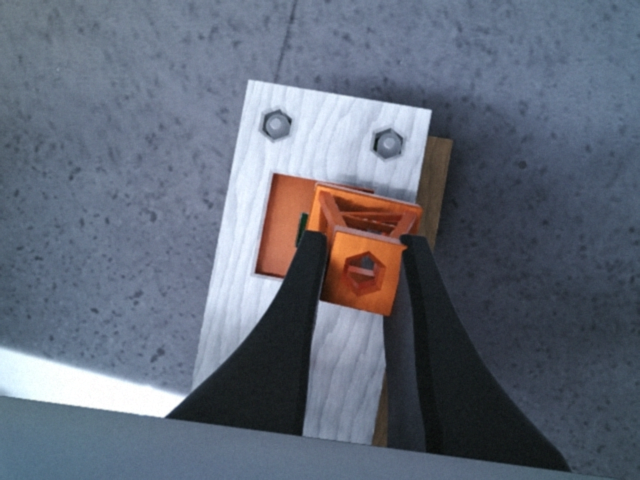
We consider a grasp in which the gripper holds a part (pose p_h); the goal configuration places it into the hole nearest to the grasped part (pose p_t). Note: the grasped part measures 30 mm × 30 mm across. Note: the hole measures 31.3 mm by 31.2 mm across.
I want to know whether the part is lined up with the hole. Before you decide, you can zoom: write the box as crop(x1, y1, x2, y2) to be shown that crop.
crop(250, 70, 590, 410)
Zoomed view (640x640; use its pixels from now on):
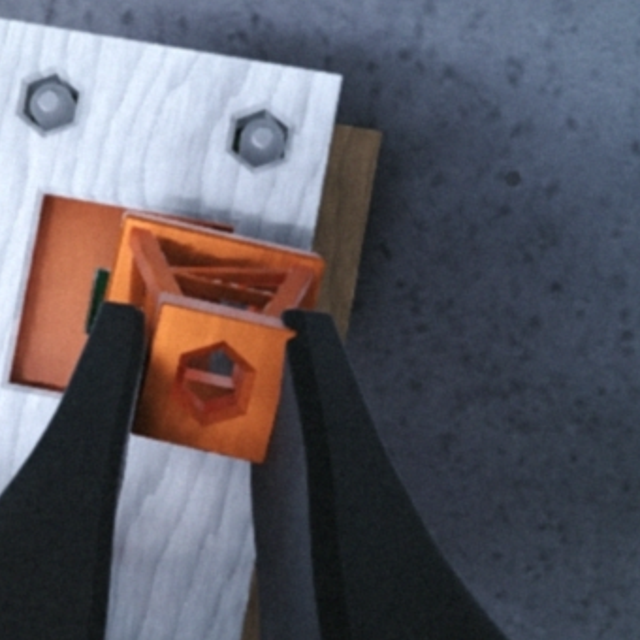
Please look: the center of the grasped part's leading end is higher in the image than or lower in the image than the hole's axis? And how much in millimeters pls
3.9 mm lower
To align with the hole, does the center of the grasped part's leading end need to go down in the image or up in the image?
Up
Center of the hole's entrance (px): (120, 304)
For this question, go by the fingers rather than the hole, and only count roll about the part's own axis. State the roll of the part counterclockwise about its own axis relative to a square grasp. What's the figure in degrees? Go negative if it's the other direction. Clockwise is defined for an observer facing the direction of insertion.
-6
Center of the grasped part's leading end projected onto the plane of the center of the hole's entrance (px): (200, 329)
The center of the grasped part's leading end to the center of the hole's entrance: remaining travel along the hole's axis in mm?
Hard to tell from nearly end-on: about 3 to 25 mm. A side view would help.
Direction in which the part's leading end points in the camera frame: [0.01, -0.16, 0.99]
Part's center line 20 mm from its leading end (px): (205, 351)
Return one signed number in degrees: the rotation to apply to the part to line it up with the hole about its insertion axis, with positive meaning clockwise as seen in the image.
-3
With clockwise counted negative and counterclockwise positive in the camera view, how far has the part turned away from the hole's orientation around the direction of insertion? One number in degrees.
-3°
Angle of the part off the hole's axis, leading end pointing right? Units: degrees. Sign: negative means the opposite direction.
-3
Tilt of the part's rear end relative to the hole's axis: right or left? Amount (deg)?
3° right
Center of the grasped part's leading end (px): (199, 327)
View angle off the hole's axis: 5°
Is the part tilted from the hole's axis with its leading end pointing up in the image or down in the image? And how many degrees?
12° up
